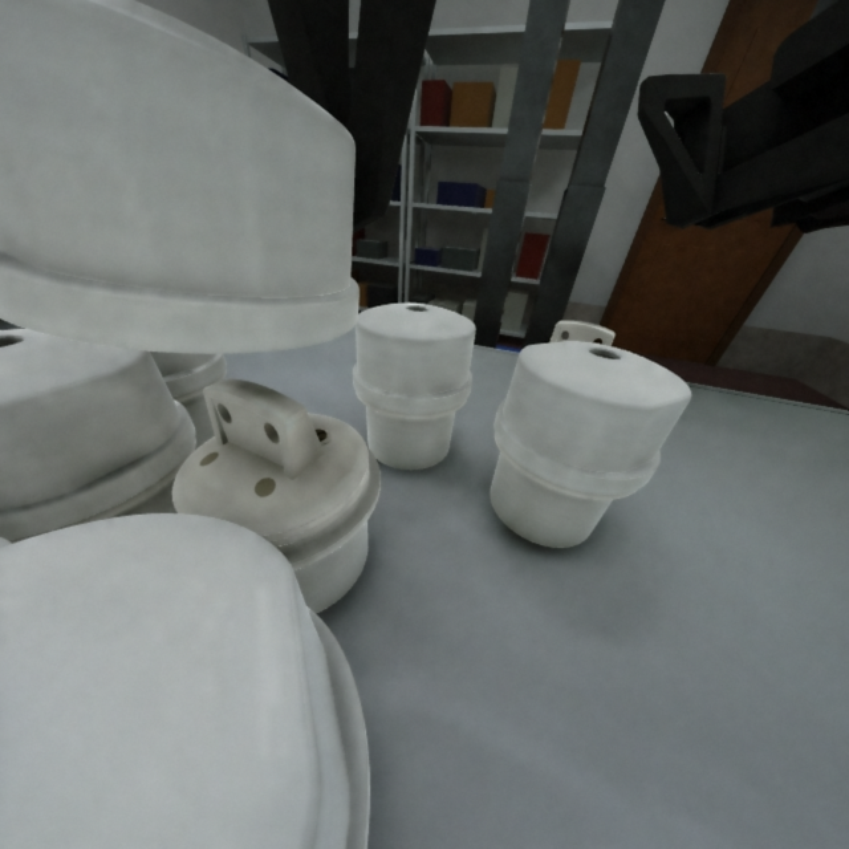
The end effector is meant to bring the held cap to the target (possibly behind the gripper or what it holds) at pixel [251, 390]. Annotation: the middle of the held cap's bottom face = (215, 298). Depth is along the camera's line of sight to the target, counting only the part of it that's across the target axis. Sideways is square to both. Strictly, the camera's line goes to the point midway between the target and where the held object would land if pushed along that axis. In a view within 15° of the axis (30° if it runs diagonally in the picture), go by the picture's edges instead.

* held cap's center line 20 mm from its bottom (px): (189, 153)
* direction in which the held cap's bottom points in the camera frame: [-0.20, 0.82, 0.54]
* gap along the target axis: 16 mm
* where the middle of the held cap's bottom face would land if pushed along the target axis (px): (239, 380)
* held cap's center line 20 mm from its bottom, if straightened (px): (170, 150)
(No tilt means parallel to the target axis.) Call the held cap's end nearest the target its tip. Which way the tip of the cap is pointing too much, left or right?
It points too much to the left.
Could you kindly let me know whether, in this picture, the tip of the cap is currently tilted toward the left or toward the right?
The tip is tilted toward the left.
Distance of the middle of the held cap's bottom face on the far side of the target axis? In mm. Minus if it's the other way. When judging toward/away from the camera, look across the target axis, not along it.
6
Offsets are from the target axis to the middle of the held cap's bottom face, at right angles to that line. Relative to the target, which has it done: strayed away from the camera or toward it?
away
